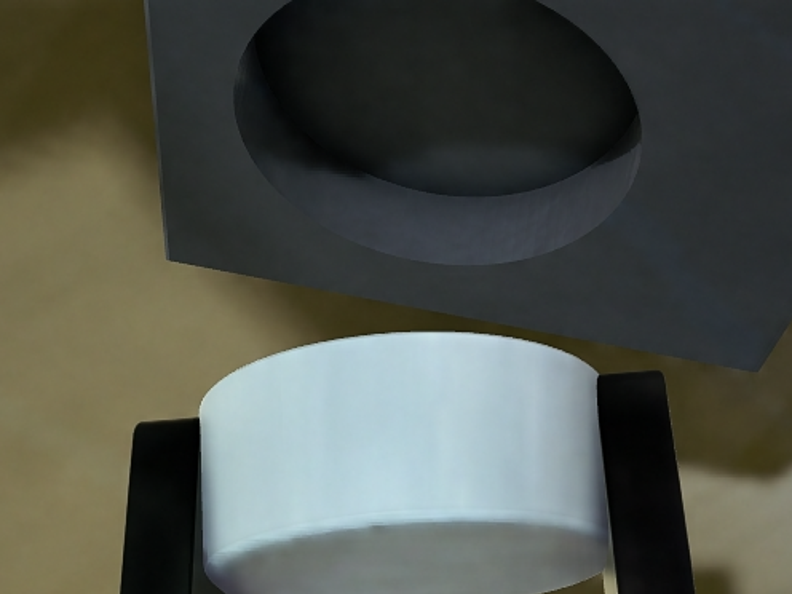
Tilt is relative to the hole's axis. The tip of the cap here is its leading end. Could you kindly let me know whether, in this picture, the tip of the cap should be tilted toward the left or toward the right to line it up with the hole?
The tip should be tilted toward the right.

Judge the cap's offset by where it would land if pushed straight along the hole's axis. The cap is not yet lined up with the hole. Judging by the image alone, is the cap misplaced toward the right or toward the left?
Toward the right

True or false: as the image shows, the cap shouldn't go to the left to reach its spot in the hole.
False

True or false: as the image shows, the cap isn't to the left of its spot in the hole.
True

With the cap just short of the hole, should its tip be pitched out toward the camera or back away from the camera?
Back away from the camera

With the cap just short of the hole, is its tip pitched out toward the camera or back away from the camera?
Out toward the camera

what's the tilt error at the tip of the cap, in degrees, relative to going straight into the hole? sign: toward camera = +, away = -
+11°

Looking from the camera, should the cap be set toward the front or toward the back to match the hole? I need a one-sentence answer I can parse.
It should be set toward the front.

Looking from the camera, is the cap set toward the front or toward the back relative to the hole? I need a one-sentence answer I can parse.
It is set toward the back.
